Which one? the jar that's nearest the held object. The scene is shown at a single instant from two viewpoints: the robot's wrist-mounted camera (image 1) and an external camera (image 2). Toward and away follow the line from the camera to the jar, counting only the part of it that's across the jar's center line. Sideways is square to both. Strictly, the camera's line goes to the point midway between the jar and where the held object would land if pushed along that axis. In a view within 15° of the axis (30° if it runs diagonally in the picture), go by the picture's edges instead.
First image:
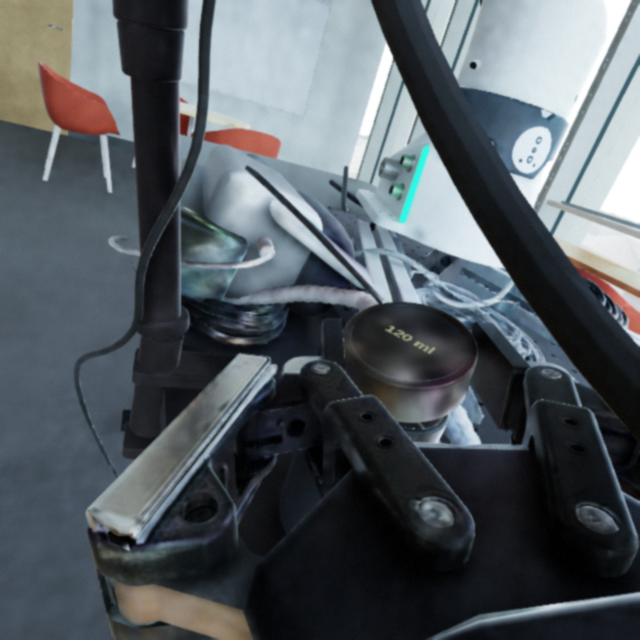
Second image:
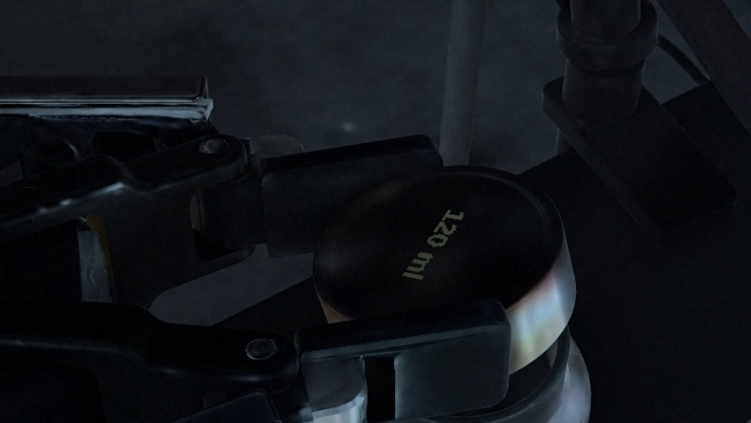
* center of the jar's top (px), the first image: (394, 391)
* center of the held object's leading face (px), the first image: (403, 373)
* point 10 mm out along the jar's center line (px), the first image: (403, 369)
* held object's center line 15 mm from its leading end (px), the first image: (409, 342)
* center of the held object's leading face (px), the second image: (452, 303)
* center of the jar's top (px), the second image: (454, 327)
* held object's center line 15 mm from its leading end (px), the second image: (436, 249)
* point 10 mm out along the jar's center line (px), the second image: (456, 298)
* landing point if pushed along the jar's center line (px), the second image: (451, 328)
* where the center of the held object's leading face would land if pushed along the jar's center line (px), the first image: (395, 392)
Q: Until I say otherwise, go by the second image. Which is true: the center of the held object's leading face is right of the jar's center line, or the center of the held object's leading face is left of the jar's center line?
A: left
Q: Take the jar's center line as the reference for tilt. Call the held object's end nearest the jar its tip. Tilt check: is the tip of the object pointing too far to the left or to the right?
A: right
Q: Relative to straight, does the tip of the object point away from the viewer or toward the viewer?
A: toward
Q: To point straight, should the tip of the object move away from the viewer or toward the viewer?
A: away
